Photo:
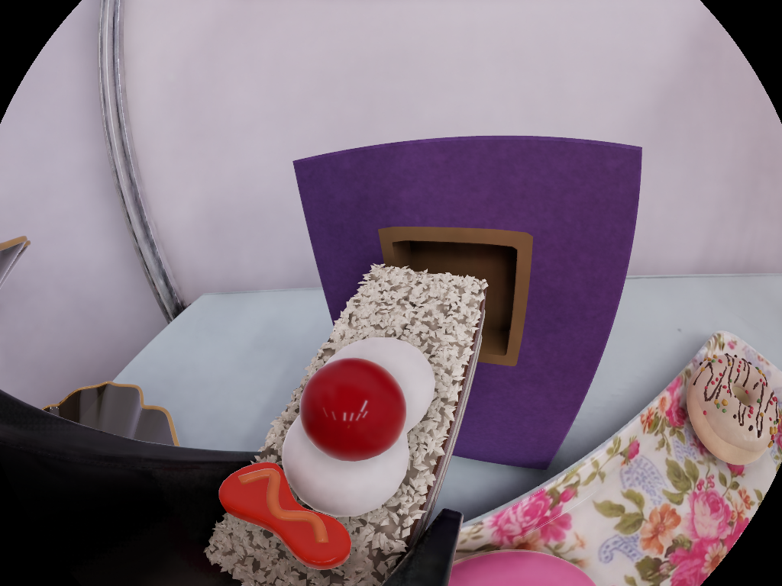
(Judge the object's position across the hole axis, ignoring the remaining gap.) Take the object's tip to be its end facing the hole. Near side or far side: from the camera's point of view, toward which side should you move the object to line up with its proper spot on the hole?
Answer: Near side
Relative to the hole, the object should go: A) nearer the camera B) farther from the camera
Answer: A
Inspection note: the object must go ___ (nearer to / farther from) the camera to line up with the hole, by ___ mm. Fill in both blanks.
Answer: Nearer to, 2.1 mm
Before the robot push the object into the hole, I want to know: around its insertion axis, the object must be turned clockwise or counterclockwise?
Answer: Counterclockwise
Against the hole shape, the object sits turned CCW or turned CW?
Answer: CW
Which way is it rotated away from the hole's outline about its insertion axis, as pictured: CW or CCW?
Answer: CW
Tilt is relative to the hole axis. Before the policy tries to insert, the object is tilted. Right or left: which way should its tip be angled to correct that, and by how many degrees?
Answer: Right, 5 degrees
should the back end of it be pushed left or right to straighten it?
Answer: left
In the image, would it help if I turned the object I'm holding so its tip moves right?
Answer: Yes
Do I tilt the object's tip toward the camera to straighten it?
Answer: No.
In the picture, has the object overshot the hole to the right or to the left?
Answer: It has overshot to the left.
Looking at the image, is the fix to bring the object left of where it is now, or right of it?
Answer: The fix is to bring it right.
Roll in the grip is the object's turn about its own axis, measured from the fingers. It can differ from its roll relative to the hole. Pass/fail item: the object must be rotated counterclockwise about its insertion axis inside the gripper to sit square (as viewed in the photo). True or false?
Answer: True
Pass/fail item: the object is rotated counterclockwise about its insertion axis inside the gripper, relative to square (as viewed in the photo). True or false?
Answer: False
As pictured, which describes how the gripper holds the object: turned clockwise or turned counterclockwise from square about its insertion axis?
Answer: It's held turned clockwise from square.
